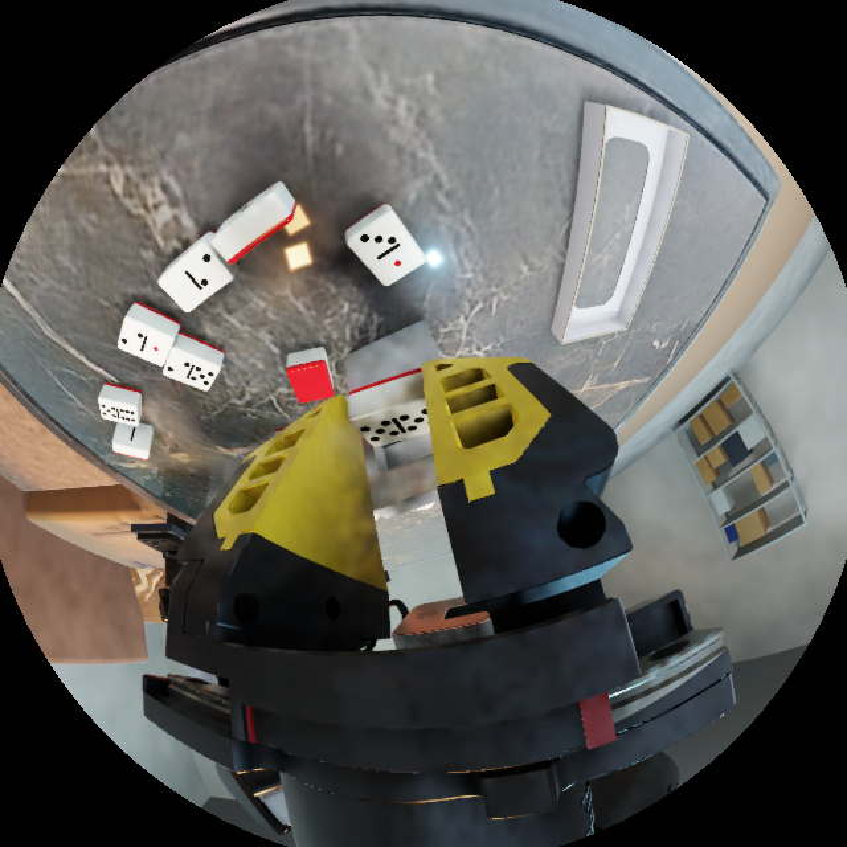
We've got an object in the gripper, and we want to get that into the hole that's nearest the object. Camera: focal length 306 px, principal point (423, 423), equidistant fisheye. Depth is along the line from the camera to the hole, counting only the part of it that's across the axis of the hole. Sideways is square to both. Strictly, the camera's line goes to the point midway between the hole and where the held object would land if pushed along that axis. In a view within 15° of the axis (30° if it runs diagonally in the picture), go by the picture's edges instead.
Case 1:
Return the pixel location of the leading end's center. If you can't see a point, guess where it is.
(407, 424)
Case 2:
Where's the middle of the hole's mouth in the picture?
(410, 441)
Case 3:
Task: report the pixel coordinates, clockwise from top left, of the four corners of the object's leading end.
(372, 419), (440, 399), (447, 428), (374, 449)
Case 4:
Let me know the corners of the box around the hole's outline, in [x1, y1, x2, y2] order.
[371, 408, 454, 473]
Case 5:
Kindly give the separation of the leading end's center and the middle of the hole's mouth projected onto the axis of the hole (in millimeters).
13.3
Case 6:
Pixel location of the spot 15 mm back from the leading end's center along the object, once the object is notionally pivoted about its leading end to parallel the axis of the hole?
(392, 404)
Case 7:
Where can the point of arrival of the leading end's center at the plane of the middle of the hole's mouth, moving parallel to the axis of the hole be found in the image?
(418, 437)
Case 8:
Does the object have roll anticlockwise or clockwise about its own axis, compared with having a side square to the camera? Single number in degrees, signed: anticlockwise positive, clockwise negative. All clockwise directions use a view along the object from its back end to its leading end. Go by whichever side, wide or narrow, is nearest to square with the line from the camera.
-23.4
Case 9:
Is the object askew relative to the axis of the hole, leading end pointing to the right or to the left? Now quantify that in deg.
1.8° left
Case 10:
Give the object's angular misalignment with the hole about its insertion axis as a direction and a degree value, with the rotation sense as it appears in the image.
clockwise 6.5 deg
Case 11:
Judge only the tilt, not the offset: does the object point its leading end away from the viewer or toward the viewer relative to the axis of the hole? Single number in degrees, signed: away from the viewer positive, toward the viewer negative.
-0.5
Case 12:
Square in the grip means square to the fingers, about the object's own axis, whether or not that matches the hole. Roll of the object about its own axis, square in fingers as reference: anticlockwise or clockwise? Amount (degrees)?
2.4° clockwise
